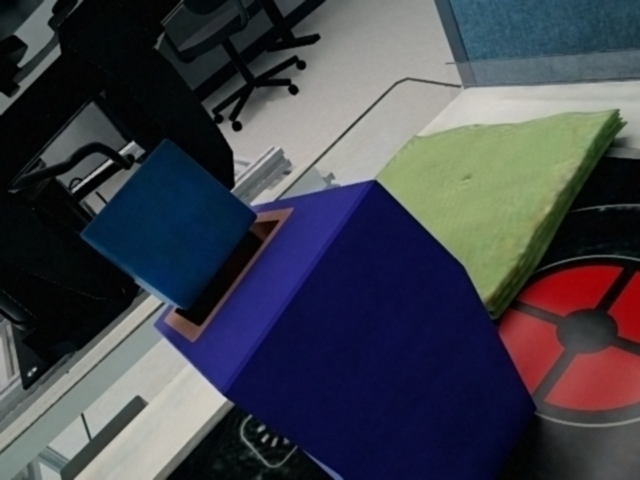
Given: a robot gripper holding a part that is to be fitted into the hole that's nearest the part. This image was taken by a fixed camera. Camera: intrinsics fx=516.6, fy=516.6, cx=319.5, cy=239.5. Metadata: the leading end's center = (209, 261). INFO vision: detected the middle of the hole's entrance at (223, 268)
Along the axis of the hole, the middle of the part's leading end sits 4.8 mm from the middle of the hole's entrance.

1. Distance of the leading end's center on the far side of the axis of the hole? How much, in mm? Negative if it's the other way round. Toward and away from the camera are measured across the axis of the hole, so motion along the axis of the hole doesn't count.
-2.0
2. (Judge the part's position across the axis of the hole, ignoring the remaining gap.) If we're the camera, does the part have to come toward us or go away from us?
away from us
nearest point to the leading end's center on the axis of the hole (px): (210, 258)
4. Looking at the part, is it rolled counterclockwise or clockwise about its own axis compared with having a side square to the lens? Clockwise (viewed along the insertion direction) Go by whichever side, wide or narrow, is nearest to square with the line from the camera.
counterclockwise
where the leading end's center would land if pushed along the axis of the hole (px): (222, 272)
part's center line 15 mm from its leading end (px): (164, 227)
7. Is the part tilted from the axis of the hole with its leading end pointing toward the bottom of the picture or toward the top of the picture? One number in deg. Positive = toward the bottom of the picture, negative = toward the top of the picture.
0
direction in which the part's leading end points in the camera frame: [0.71, 0.62, 0.34]
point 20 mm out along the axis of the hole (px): (165, 223)
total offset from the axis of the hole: 2.2 mm
